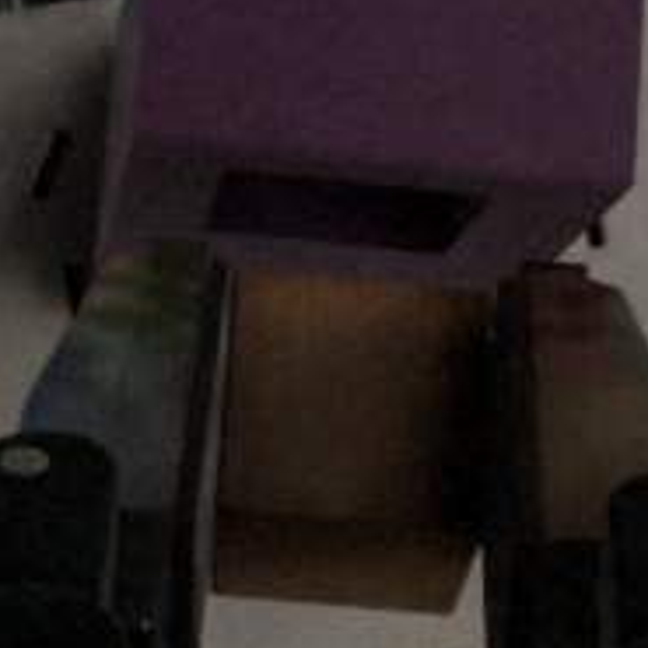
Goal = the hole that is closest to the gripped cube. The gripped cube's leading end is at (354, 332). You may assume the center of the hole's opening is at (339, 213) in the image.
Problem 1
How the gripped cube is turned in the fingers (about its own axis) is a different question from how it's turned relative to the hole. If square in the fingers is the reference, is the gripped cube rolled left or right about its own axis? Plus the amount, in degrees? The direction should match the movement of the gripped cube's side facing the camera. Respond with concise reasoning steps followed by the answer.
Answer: Across its leading end, its midline runs from (230, 321) to (478, 342)
Square in the fingers, that would run from (230, 323) to (479, 340)
So it's rolled about 2° right
=> 2° right

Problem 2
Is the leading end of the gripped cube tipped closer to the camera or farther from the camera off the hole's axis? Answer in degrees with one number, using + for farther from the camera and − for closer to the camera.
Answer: 13

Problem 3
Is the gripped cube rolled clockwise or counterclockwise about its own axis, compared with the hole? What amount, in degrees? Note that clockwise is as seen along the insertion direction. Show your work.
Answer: Across its leading end, its midline runs from (230, 321) to (478, 342)
Matched to the hole, that would run from (231, 317) to (476, 347)
So it's rolled about 5° counterclockwise
=> 5° counterclockwise

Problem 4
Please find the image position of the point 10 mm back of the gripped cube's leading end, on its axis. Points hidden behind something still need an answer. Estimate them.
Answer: (346, 449)

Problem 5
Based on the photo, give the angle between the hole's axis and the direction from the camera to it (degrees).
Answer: 76

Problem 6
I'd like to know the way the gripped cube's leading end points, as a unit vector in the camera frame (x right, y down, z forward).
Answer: [0.09, -0.90, 0.43]

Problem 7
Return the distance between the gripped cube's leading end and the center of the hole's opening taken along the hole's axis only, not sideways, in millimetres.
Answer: 10.4

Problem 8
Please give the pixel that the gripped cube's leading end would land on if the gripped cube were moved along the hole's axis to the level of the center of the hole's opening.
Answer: (363, 204)
